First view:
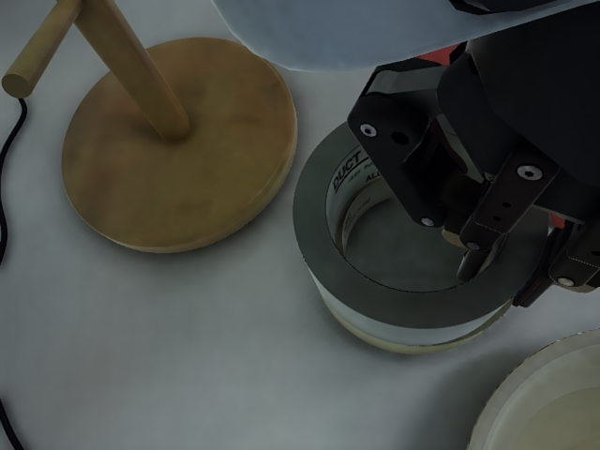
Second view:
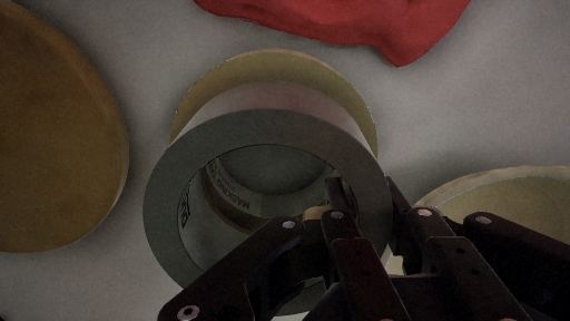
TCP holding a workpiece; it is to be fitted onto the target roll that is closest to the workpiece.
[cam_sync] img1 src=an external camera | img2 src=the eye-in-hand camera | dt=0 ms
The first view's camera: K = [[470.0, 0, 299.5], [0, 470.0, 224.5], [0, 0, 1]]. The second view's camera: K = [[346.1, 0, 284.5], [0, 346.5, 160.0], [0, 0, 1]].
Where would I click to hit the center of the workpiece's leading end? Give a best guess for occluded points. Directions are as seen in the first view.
(409, 241)
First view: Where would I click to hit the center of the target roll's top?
(414, 235)
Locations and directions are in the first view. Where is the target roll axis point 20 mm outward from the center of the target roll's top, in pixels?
(417, 220)
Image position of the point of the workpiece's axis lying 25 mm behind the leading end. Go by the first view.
(413, 223)
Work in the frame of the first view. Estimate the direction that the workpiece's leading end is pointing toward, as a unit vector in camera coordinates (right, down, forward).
[0.15, 0.37, 0.92]
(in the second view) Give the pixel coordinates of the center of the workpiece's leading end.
(272, 176)
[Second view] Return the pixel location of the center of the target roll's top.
(273, 160)
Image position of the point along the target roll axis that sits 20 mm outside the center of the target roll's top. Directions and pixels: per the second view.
(272, 177)
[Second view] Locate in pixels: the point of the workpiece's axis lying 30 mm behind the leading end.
(271, 206)
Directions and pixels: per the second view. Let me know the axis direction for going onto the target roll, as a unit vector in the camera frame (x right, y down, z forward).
[0.01, -0.42, 0.91]
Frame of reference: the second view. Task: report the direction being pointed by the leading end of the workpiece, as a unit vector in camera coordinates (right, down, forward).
[0.00, -0.42, 0.91]
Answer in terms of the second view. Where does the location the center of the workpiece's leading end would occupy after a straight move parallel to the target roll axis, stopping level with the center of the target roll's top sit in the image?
(273, 171)
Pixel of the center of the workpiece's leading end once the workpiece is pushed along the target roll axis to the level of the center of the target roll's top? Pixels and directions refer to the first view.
(408, 245)
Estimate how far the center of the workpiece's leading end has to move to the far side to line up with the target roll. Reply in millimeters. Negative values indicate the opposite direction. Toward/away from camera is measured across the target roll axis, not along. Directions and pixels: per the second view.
-7
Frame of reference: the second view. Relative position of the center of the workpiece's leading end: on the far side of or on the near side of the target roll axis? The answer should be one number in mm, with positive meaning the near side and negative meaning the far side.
-7
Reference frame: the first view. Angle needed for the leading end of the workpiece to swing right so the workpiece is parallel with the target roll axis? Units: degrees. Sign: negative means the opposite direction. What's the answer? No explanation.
1
